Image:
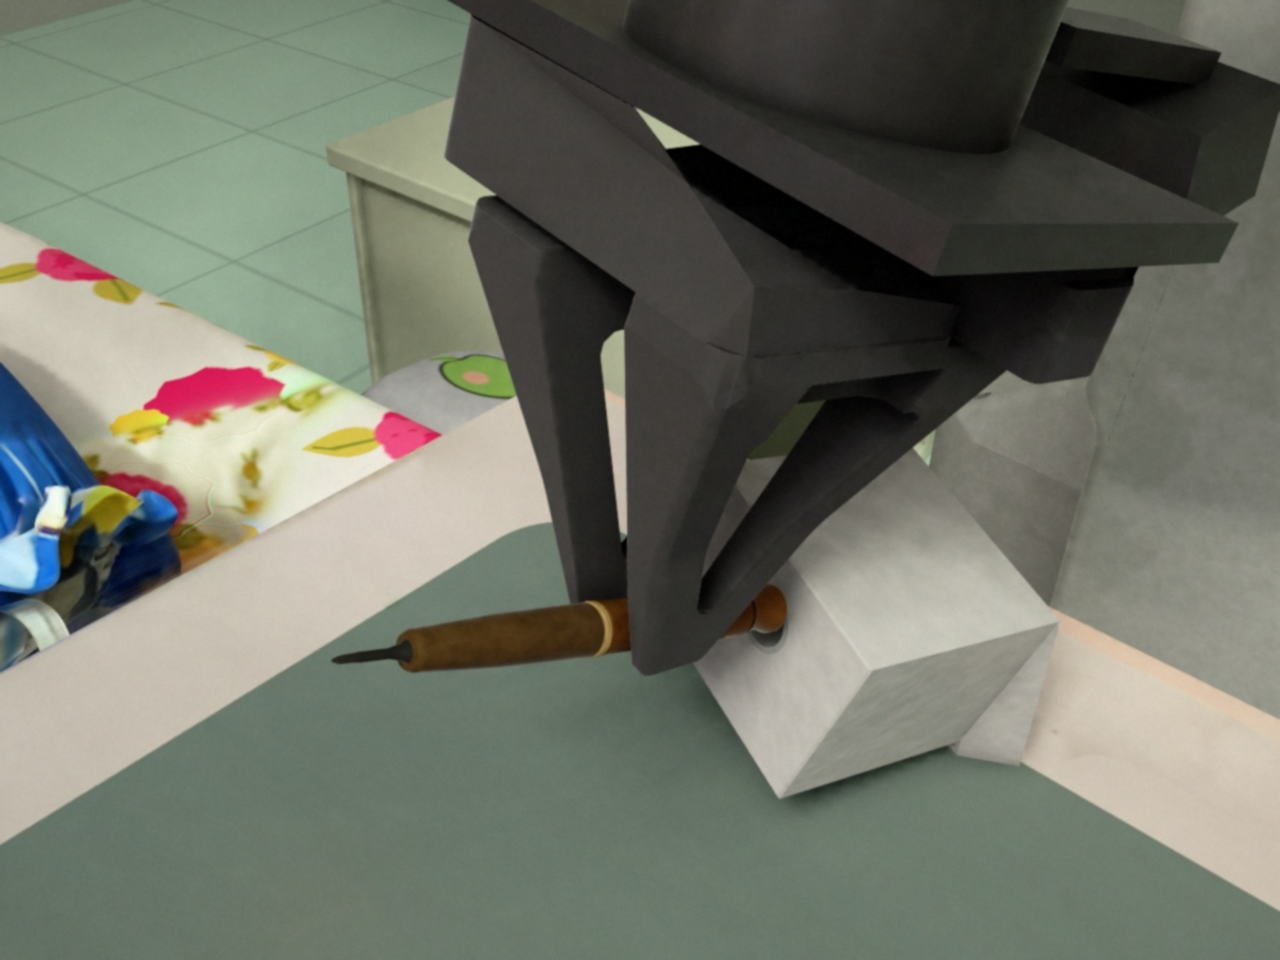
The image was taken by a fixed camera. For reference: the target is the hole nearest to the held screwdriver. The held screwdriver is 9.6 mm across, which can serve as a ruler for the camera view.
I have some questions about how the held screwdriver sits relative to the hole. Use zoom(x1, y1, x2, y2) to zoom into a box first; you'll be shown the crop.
zoom(720, 510, 870, 660)
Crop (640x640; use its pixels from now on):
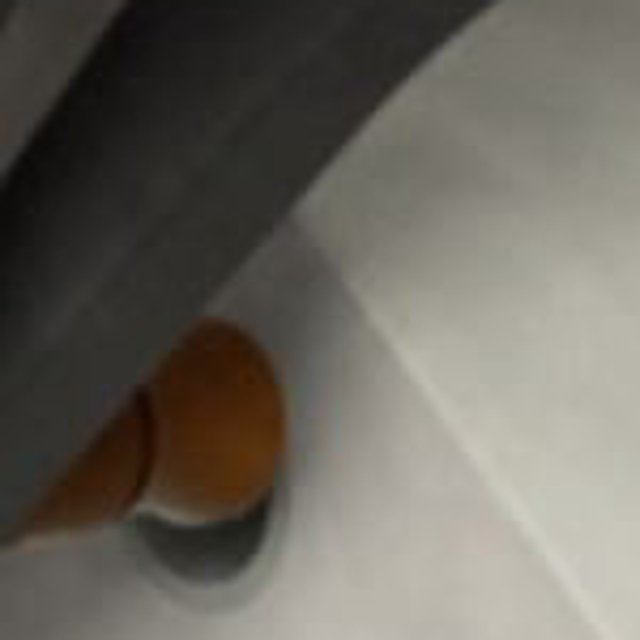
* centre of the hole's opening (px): [192, 469]
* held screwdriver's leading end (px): [210, 416]
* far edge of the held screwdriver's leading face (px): [131, 432]
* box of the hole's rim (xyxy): [116, 351, 271, 587]
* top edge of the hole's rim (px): [166, 352]
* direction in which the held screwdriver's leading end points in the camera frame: [0.70, -0.01, 0.71]

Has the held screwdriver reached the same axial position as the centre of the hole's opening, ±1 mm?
no
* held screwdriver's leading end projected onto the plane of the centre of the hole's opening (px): [287, 400]
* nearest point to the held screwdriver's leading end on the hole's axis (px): [115, 485]

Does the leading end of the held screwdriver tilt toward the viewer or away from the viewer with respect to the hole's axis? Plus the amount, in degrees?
away, 11°

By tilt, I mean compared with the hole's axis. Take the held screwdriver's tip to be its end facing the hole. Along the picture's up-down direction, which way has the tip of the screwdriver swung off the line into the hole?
Downward

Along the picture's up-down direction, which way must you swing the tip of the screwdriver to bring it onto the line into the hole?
Upward

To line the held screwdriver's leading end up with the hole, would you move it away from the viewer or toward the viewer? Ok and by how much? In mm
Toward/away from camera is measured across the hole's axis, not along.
away, 7.9 mm

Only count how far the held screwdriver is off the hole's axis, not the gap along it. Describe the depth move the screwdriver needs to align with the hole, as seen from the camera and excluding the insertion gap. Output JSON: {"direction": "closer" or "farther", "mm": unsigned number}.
{"direction": "farther", "mm": 7.9}
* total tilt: 12°
